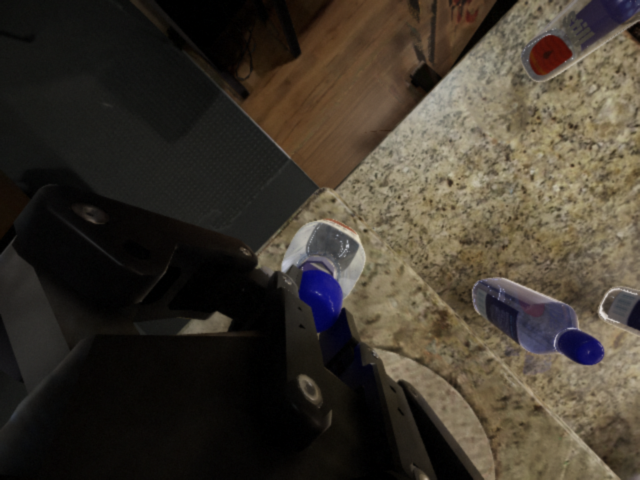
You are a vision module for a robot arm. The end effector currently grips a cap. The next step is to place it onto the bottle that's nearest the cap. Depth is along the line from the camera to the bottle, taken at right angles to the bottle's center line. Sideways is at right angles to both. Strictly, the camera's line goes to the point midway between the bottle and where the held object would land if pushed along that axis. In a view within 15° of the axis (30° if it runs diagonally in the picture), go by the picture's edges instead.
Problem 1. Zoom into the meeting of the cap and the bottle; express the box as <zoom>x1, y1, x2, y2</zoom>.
<zoom>260, 230, 370, 340</zoom>
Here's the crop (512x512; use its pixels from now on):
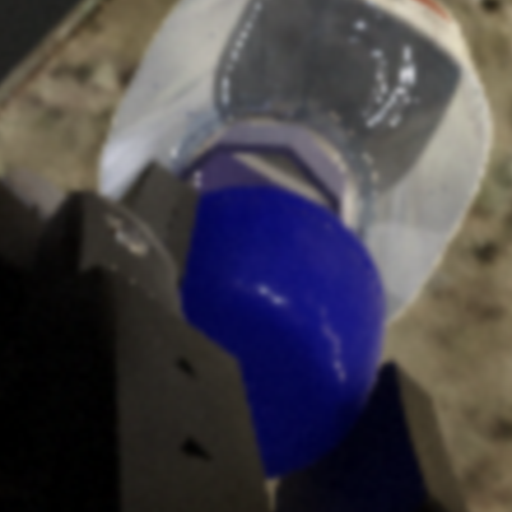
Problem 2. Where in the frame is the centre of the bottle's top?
x=249, y=232
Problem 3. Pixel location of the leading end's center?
x=265, y=289
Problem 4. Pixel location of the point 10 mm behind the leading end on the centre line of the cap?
x=246, y=334
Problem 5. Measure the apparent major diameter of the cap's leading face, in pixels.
245
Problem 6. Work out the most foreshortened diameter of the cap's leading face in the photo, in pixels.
204
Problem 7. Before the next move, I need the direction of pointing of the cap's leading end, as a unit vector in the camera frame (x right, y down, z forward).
[0.21, -0.35, 0.91]
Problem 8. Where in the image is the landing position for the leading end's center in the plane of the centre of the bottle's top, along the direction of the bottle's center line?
x=277, y=259
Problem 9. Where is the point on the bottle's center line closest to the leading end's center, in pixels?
x=235, y=259
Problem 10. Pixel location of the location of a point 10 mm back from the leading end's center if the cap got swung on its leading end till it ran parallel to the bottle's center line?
x=254, y=315
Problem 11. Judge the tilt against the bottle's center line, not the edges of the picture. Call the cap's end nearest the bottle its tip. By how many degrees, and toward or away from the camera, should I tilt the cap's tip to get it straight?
16 degrees, away from the camera.
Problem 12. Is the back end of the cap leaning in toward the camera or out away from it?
away
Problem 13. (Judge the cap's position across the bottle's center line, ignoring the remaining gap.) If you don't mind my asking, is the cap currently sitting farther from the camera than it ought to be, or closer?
farther
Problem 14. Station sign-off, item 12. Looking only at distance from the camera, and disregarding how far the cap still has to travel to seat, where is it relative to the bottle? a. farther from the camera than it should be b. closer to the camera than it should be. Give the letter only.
a
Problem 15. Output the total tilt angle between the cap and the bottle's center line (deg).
16
